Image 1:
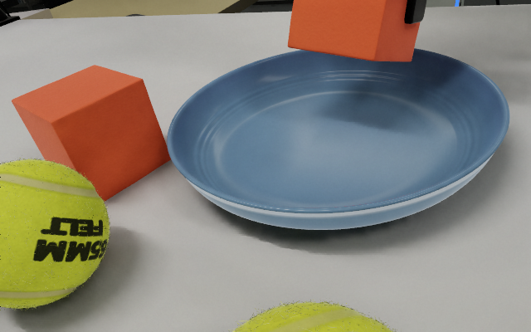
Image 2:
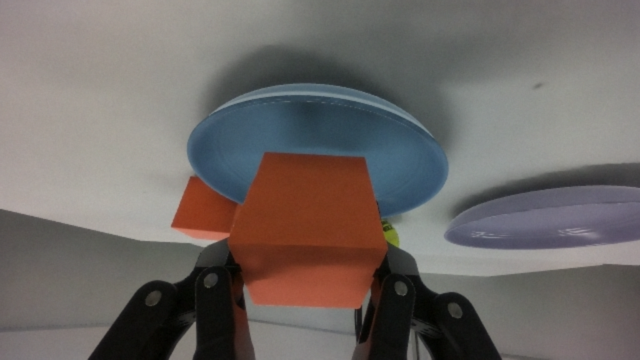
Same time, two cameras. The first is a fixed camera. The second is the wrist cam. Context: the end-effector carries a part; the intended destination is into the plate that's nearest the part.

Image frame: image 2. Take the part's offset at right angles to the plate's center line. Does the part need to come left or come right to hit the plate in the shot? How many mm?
Right, 2 mm

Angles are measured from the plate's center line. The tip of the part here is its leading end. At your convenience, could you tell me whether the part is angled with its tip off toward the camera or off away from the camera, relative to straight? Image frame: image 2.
Away

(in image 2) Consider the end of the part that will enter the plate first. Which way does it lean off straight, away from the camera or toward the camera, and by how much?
Away from the camera, 22.4°

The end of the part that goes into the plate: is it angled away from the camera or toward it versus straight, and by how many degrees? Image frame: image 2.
Away from the camera, 22.4°

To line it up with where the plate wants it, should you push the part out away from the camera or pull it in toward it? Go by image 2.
Push out

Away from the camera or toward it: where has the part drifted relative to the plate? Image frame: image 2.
Toward it

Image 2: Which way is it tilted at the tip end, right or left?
left

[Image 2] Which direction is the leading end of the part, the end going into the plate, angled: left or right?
left

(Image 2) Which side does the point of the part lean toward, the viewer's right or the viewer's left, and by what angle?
The viewer's left, 1.6°
